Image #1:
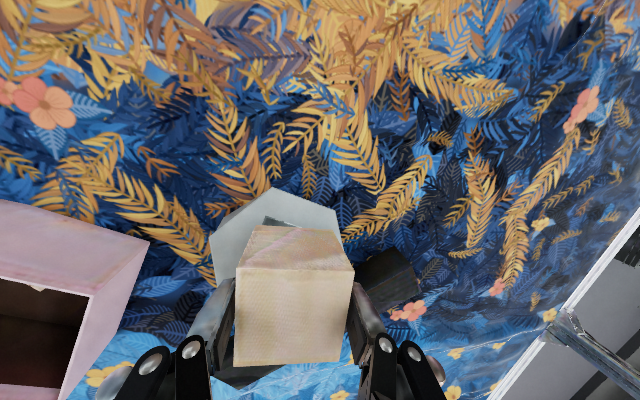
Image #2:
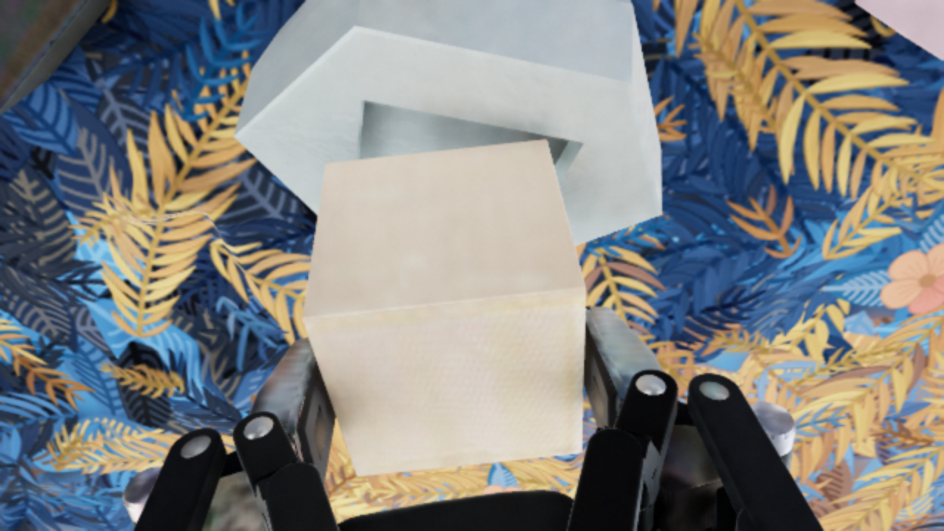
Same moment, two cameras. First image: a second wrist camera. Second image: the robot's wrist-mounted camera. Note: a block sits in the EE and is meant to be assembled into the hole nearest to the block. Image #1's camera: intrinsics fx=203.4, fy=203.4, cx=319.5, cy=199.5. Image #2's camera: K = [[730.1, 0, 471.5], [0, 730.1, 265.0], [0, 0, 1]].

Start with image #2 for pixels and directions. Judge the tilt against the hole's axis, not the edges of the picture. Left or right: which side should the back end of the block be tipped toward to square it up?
Left
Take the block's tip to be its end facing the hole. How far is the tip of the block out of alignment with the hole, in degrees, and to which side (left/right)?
7 degrees, left
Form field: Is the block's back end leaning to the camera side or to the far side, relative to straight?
The back end leans 25° to the camera side.
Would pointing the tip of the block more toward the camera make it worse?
No
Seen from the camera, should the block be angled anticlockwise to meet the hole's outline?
No
